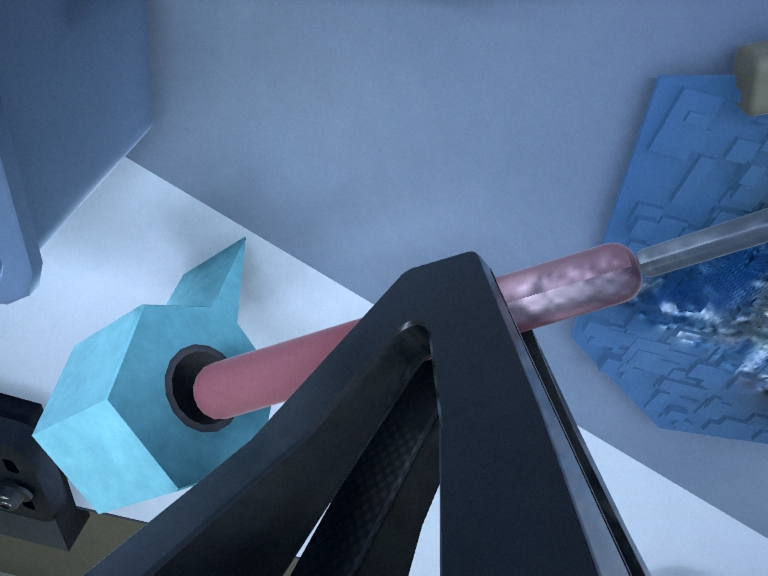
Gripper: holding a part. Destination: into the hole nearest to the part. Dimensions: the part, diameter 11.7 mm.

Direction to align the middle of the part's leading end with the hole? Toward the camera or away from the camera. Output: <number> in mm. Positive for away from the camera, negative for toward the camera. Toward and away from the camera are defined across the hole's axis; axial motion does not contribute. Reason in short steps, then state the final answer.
Leading end at [210, 393], hole at [205, 387]
Gap along the axis ≈ 1.4 mm
Pushed straight in, it lands at [206, 395]
Its miss has a component of 1.7 px toward the camera
Scale that way ≈ 3.91 px/mm
Offset = 1.7 / 3.91 = 0.4 mm
Answer: 0.4

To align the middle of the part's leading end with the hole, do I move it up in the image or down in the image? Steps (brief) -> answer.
Leading end at [210, 393], hole at [205, 387]
Gap along the axis ≈ 1.4 mm
Pushed straight in, it lands at [206, 395]
Its miss has a component of 7.9 px down in the image
Scale that way ≈ 4.73 px/mm
Offset = 7.9 / 4.73 = 1.7 mm
Answer: up
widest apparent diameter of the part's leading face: 53 px
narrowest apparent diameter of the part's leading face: 42 px
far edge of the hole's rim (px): [232, 375]
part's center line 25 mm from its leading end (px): [299, 365]
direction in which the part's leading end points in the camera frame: [-0.82, 0.30, 0.48]
